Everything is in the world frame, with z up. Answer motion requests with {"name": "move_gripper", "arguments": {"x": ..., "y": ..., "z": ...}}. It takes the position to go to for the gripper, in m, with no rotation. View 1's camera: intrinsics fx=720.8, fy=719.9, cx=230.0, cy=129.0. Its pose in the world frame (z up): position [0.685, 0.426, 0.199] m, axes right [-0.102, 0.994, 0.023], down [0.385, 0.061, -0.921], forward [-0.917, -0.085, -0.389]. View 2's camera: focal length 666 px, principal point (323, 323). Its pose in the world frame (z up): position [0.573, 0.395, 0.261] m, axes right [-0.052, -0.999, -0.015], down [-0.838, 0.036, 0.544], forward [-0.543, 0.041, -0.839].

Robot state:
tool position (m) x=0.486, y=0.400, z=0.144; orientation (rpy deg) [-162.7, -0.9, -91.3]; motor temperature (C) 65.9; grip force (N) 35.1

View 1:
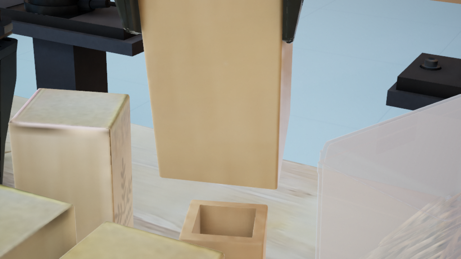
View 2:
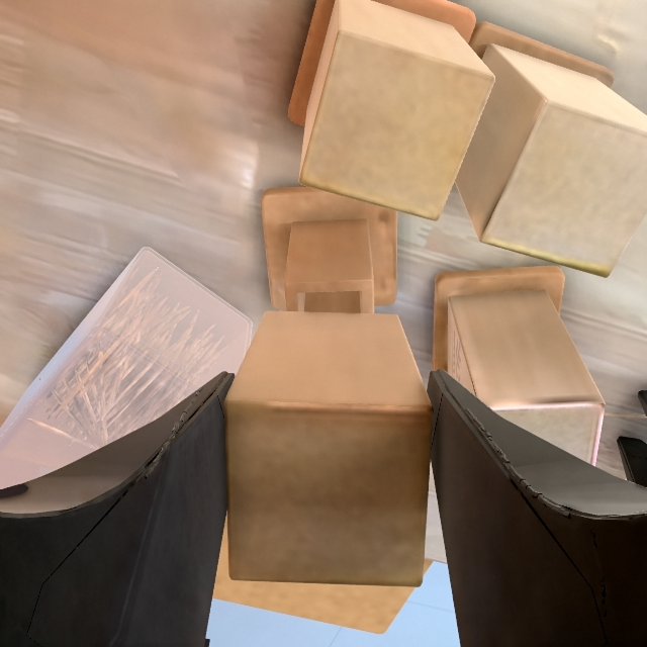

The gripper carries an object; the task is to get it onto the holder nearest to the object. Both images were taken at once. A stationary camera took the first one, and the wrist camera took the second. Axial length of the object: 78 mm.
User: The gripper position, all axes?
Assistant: x=0.486, y=0.400, z=0.144

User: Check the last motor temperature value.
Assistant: 65.9 C

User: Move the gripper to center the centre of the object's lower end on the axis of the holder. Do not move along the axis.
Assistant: {"name": "move_gripper", "arguments": {"x": 0.488, "y": 0.400, "z": 0.144}}
